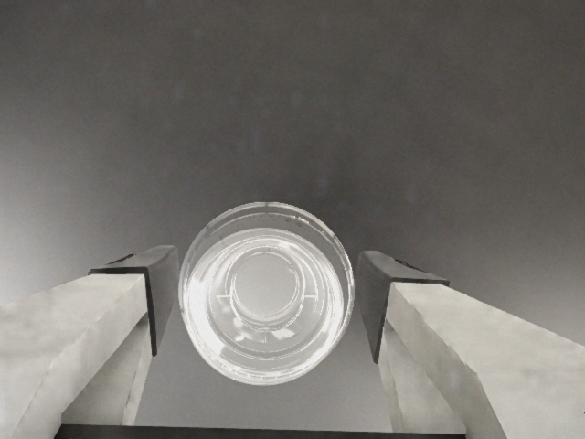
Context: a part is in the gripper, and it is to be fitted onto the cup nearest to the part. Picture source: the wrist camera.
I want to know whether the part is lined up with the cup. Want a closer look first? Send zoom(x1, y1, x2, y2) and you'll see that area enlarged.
zoom(50, 109, 380, 439)
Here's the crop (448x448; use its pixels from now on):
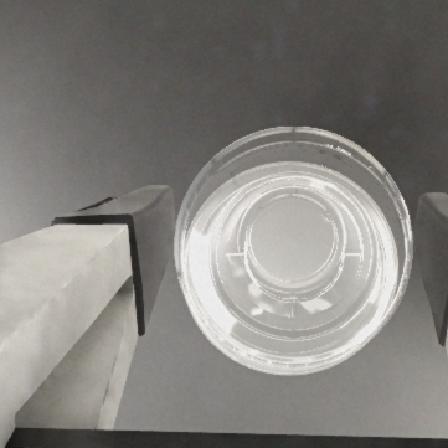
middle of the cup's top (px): (289,270)
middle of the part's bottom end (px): (294,247)
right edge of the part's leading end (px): (415,247)
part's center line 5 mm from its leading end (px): (293,252)
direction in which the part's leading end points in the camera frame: [-0.03, -0.07, 1.00]
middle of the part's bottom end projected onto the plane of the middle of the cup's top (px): (294,245)

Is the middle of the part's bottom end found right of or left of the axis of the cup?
right

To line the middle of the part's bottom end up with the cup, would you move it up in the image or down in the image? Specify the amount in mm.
5.2 mm down
